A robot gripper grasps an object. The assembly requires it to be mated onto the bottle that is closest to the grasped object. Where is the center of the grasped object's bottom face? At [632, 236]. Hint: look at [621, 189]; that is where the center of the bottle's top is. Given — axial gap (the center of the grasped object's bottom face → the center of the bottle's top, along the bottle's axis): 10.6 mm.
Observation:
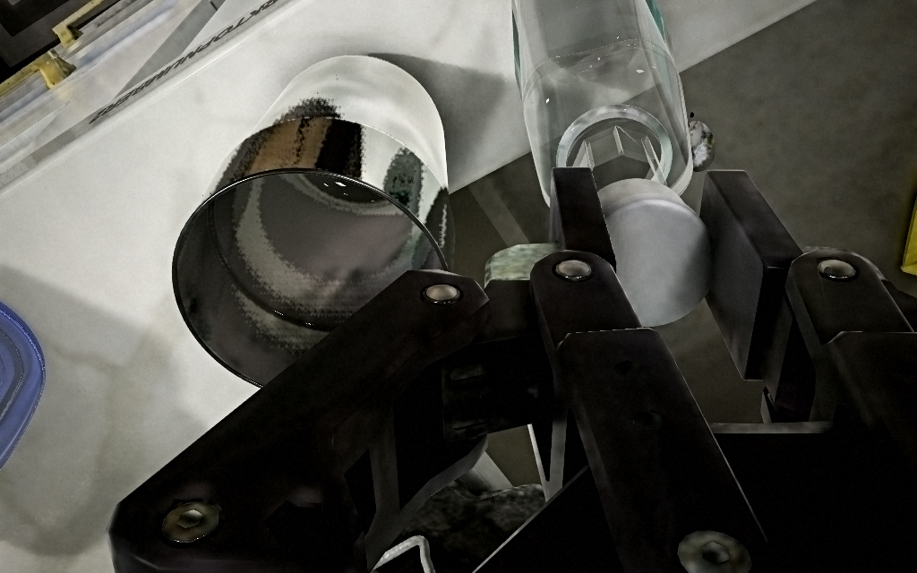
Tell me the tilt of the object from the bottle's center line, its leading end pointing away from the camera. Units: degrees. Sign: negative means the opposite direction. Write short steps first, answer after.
Leading end at [632, 236]
10 mm back along its center line: [641, 251]
If it were straight, that would be at [639, 264]
The difference has a component of 10.9 px toward the camera
At about 4.55 px/mm, that's 10.9 / 4.55 = 2.4 mm
Its rear end leans asin(2.4 / 10) = 14° that way, so its leading end points away from the camera
Answer: 14
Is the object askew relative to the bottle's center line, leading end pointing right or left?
left
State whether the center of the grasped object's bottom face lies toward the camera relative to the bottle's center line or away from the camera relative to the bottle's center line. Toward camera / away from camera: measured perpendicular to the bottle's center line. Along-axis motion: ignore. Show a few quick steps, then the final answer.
Leading end at [632, 236], bottle at [621, 189]
Gap along the axis ≈ 10.6 mm
Pushed straight on, it lands at [626, 209]
Its miss has a component of 20.6 px away from the camera
Scale that way ≈ 4.32 px/mm
Offset = 20.6 / 4.32 = 4.8 mm
Answer: away
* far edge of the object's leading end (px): [647, 290]
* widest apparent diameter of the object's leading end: 122 px
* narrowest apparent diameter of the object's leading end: 113 px
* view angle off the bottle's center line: 29°
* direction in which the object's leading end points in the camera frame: [0.01, -0.33, 0.95]
